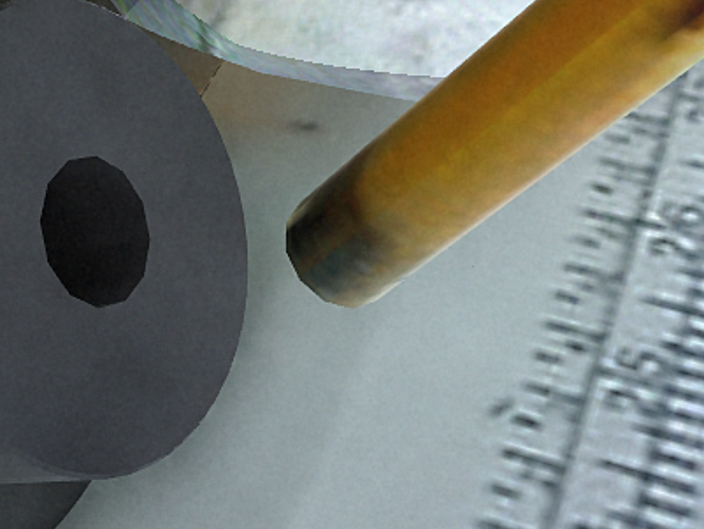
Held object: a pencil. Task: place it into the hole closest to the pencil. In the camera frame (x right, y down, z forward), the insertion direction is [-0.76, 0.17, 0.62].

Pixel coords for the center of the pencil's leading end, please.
(332, 256)
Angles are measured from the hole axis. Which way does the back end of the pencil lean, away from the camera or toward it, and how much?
Toward the camera, 18 degrees.
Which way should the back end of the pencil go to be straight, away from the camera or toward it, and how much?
Away from the camera, 18 degrees.
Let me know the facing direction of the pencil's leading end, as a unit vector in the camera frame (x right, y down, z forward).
[-0.45, 0.45, 0.77]
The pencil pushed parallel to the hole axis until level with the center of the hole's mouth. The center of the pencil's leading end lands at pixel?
(149, 285)
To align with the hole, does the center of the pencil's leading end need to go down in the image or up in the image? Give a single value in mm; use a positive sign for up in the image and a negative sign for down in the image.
6
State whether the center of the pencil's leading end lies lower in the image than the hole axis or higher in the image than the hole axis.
lower
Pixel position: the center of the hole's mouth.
(97, 231)
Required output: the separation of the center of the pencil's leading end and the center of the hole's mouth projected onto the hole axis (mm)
24 mm
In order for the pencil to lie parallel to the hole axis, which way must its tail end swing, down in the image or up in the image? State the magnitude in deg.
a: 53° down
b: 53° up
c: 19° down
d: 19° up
c
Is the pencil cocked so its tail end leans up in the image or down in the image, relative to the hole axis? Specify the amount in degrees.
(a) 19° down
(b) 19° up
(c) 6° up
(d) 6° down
b
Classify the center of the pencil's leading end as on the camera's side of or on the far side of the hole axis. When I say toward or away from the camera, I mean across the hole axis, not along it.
far side
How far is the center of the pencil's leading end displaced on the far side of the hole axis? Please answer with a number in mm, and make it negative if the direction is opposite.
6
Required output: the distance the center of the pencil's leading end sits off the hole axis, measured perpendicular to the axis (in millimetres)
9 mm
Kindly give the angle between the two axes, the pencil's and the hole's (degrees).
26°
